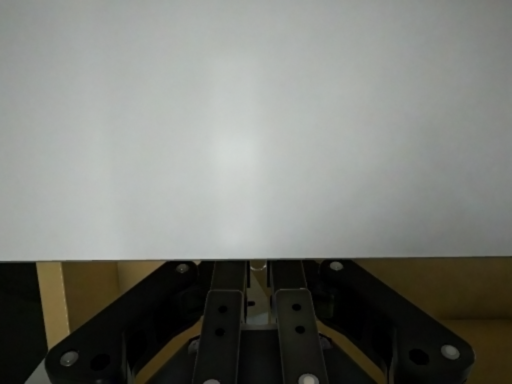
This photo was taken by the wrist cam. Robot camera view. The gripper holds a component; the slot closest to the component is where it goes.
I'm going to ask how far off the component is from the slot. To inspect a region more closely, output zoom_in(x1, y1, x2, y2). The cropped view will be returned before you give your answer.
zoom_in(210, 260, 310, 360)
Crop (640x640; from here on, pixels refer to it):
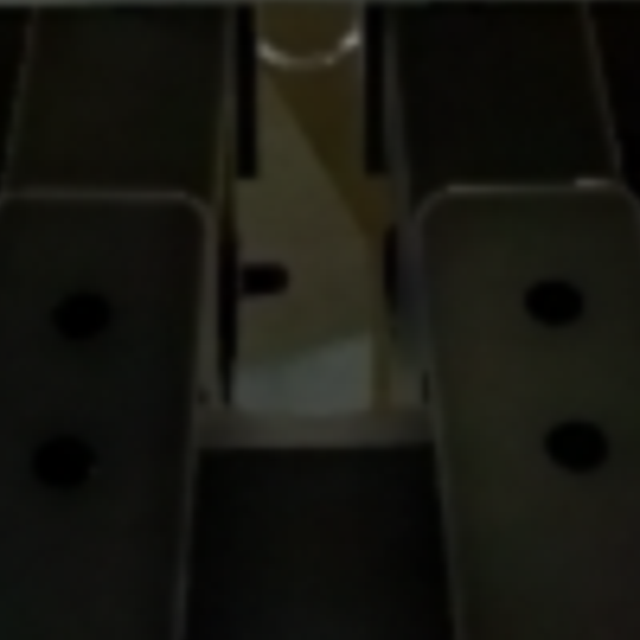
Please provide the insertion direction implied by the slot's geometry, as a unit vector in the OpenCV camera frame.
[0.00, 0.97, 0.23]
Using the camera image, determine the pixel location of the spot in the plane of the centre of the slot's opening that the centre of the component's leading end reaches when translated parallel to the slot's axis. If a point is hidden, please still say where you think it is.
[305, 316]
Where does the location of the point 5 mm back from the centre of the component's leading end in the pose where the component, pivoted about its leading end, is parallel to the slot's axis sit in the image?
[306, 12]
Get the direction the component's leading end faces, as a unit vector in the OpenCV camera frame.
[0.00, 0.93, 0.38]
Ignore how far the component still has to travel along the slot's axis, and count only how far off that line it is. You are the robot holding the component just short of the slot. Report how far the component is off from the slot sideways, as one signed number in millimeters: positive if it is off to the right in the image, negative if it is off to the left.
+9 mm
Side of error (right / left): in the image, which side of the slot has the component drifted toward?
Right
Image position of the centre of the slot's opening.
[192, 281]
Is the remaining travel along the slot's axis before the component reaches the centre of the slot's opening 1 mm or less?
No
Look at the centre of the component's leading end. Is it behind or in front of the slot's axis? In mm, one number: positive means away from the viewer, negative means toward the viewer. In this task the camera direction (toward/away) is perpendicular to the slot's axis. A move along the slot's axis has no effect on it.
-6
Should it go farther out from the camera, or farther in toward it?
Farther out from the camera, 6 mm.
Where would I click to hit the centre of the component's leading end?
[306, 70]
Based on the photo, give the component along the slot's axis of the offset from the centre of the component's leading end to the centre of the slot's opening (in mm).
22 mm
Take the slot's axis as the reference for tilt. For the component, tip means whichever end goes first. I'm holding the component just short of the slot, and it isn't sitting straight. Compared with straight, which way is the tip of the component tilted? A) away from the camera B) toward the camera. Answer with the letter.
A
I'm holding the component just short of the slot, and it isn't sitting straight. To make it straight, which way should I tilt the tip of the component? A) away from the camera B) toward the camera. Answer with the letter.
B
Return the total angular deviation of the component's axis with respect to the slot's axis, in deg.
9°
